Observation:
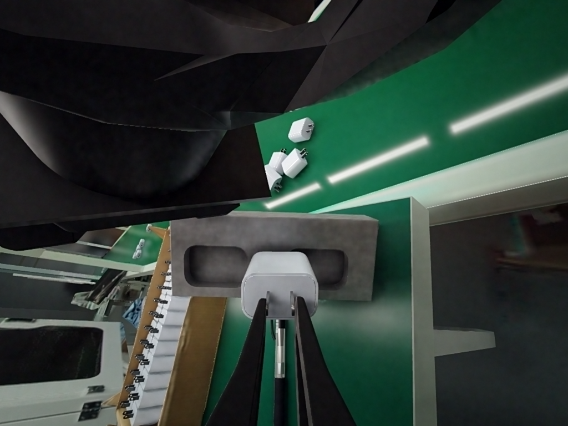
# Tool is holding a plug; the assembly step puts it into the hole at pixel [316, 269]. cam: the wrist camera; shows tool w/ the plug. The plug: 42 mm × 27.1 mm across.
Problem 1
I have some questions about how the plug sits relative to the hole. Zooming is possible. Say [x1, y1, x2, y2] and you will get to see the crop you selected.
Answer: [170, 150, 430, 410]
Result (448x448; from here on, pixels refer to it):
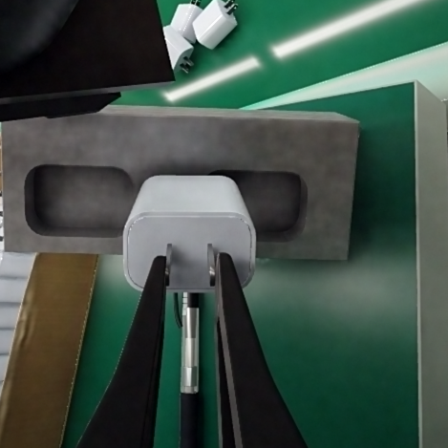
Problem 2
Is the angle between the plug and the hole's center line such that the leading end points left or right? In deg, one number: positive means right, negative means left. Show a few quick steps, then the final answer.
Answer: Leading end at (189, 206)
50 mm back along its center line: (189, 264)
If it were straight, that would be at (189, 269)
The difference has a component of 1.6 px right
At about 3.37 px/mm, that's 1.6 / 3.37 = 0.5 mm
Its rear end leans asin(0.5 / 50) = 1° that way, so its leading end points left
Answer: -1
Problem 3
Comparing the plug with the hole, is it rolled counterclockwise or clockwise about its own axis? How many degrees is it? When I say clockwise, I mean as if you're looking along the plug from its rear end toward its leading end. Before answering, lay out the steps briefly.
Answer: Across its leading end, its midline runs from (140, 205) to (238, 206)
Matched to the hole, that would run from (140, 204) to (238, 207)
So it's rolled about 1° counterclockwise
Answer: counterclockwise, 1°
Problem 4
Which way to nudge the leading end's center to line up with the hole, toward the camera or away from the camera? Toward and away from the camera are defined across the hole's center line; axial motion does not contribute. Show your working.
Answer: Leading end at (189, 206), hole at (253, 206)
Gap along the axis ≈ 5.6 mm
Pushed straight in, it lands at (189, 201)
Its miss has a component of 18.1 px toward the camera
Scale that way ≈ 2.18 px/mm
Offset = 18.1 / 2.18 = 8.3 mm
Answer: away
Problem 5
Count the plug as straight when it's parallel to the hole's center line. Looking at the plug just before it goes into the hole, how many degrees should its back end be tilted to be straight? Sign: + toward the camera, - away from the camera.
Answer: -2°
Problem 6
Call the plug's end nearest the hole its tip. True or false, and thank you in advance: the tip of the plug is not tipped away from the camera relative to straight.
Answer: False
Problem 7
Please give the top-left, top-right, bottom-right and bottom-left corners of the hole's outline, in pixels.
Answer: (200, 168), (309, 172), (304, 242), (198, 240)
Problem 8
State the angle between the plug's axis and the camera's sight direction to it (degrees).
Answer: 20°
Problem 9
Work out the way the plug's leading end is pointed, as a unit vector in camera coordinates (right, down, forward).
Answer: [-0.02, -0.10, 1.00]
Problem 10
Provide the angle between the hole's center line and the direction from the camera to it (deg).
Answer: 23°
